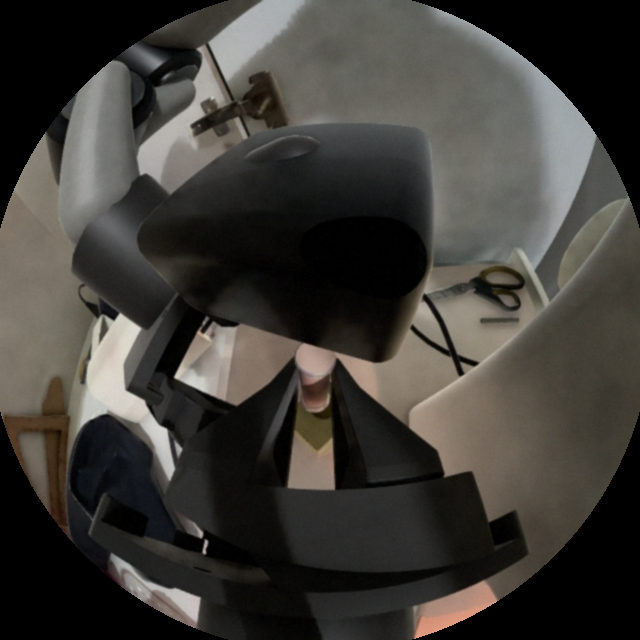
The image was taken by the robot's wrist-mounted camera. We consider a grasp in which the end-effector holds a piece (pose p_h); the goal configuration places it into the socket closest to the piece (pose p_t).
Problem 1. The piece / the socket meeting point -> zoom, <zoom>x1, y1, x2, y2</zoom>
<zoom>260, 330, 380, 450</zoom>
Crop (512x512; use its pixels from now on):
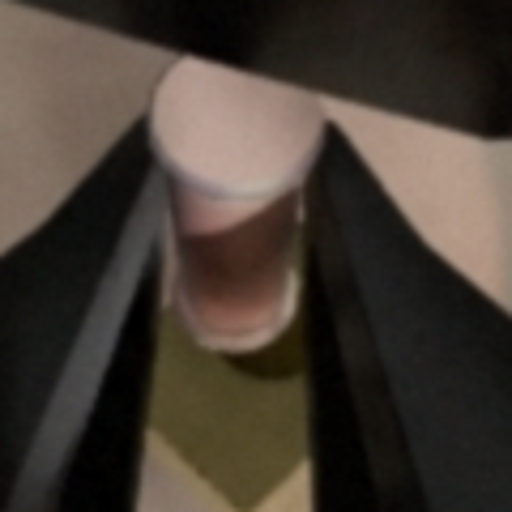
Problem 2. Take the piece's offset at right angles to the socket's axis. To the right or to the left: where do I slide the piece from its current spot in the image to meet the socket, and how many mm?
To the right, 6 mm
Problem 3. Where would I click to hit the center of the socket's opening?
[271, 325]
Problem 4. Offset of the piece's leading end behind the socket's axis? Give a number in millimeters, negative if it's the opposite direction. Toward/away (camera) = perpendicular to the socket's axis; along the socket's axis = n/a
-5
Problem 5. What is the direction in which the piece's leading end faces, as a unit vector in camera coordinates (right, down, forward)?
[-0.02, 0.65, 0.76]
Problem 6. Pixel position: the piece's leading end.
[233, 295]
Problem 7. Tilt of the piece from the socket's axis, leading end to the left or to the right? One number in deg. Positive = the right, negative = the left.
-0.8
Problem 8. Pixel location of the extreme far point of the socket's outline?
[272, 271]
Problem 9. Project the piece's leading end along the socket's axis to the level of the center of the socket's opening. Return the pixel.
[235, 350]
